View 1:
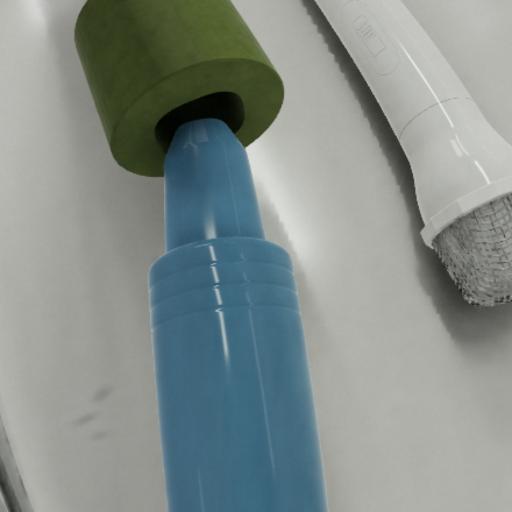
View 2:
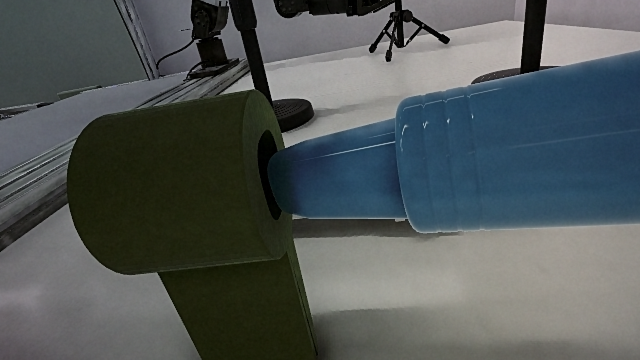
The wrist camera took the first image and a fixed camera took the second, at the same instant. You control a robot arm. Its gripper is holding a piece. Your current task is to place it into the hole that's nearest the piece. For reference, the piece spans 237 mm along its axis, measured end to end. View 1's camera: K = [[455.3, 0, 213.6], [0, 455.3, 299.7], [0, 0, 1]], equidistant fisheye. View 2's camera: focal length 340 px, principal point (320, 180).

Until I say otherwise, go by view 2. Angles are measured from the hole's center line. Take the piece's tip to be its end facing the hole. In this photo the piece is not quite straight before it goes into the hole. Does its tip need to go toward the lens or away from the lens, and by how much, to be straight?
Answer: Toward the lens, 16°
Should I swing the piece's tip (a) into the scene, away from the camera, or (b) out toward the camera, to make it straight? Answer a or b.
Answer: b
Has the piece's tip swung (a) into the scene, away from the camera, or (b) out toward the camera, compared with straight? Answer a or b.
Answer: a
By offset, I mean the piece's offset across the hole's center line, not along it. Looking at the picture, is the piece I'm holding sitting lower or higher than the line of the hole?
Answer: lower
